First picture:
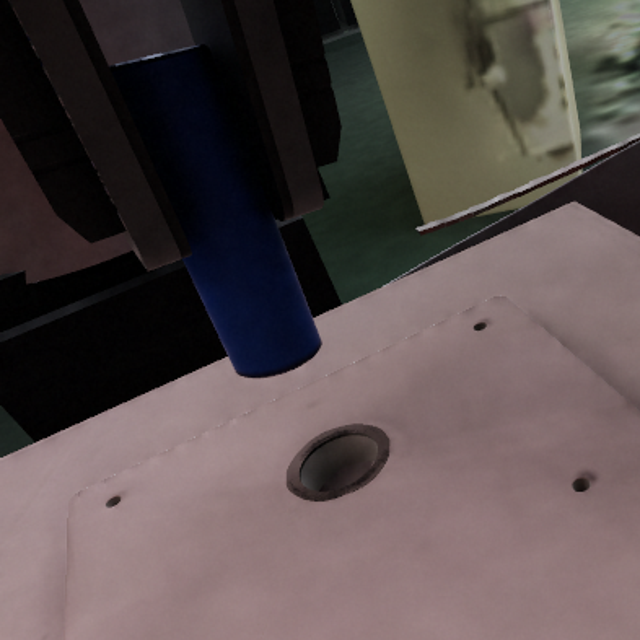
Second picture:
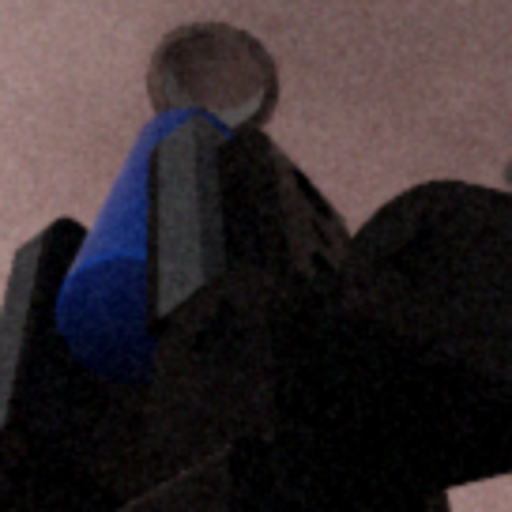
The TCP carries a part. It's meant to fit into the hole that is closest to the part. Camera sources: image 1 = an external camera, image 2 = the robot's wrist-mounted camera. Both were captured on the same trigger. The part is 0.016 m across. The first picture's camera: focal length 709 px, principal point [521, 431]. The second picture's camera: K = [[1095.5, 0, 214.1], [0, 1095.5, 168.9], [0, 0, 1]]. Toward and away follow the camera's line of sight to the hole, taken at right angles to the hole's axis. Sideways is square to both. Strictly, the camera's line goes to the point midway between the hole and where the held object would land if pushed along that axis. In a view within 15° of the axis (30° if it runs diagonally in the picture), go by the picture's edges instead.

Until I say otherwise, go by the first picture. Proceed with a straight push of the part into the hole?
Not yet. Swing the part's tail end 5° left and 5° closer to the camera, pivoting on its leading end. Then push it straight in.

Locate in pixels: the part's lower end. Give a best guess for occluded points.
[279, 357]

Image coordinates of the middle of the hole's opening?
[338, 461]

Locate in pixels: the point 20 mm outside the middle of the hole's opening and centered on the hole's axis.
[297, 385]

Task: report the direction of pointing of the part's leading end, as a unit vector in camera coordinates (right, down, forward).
[0.18, 0.81, 0.55]

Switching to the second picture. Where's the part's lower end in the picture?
[187, 158]

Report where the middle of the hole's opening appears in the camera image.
[213, 85]

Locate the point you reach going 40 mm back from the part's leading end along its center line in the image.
[144, 282]

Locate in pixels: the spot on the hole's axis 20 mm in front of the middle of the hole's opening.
[196, 139]

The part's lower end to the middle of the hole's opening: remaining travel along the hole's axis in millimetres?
27 mm

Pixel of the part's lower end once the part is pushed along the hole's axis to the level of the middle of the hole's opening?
[210, 84]

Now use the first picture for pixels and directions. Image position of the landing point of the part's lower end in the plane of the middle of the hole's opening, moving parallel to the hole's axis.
[336, 460]
